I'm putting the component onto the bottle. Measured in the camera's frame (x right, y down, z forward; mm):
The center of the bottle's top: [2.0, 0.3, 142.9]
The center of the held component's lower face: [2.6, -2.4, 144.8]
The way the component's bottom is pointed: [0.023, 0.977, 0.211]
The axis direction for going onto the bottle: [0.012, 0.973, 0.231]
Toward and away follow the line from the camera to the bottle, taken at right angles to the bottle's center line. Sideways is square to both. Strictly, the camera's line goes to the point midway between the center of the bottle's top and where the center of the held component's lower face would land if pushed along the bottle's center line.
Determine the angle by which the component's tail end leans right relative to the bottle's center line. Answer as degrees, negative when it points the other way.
-0.7
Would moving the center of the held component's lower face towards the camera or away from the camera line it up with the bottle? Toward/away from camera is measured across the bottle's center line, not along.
Towards
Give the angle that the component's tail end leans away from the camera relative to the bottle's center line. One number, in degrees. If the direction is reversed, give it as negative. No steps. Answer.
1.1
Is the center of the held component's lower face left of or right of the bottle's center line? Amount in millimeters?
Right, 1 mm
